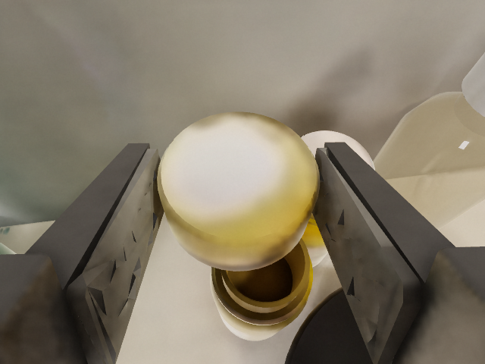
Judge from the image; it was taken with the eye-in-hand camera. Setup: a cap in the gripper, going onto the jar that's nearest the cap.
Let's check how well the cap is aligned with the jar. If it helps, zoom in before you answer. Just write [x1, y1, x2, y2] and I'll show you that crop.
[110, 84, 390, 364]
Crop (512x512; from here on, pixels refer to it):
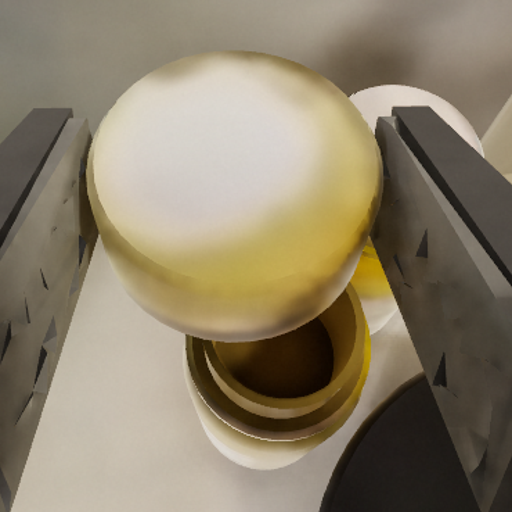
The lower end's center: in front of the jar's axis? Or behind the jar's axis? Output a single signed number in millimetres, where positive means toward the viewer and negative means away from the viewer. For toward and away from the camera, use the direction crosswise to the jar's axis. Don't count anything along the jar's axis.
-4.4
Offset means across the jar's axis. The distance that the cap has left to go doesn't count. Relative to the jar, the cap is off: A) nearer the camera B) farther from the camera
B
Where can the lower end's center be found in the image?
[234, 219]
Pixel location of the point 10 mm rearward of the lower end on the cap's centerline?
[235, 174]
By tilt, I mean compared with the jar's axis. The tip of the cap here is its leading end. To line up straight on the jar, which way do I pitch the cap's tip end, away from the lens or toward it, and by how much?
Away from the lens, 3.7°
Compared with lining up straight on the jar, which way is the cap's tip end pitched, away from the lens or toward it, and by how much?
Toward the lens, 3.7°
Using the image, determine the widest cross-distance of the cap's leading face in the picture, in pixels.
257 px
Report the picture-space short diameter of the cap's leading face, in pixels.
226 px
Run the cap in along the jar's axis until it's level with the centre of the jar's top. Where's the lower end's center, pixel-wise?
[234, 287]
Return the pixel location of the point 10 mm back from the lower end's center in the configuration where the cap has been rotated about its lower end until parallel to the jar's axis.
[233, 179]
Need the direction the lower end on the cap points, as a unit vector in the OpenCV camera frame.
[-0.03, 0.55, 0.84]
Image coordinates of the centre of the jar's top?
[282, 321]
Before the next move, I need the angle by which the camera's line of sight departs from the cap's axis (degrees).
29.2°
